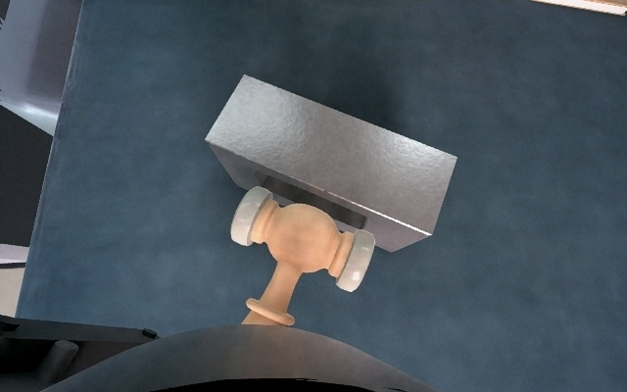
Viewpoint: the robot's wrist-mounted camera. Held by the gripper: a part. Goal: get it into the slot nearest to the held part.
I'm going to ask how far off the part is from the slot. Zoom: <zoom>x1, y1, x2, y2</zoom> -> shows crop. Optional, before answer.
<zoom>280, 150, 520, 390</zoom>
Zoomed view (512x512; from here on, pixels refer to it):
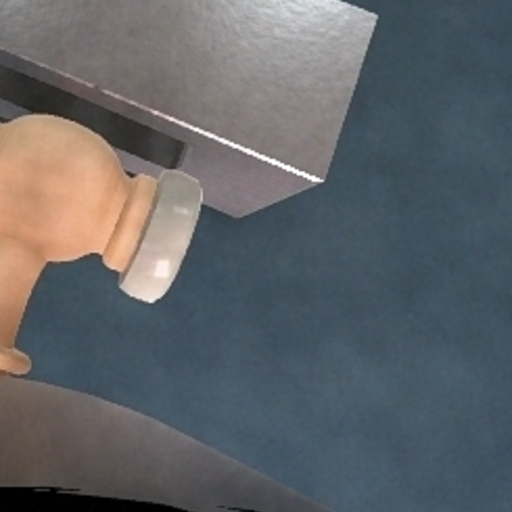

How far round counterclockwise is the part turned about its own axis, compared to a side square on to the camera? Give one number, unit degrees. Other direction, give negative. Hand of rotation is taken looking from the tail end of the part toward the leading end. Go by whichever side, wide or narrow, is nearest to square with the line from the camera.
4

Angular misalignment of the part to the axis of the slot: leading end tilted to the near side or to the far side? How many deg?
3 degrees to the far side

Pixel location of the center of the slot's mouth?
(64, 110)

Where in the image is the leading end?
(74, 125)

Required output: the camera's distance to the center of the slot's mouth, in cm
18.6 cm

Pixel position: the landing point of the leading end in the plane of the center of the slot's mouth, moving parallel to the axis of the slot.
(83, 105)
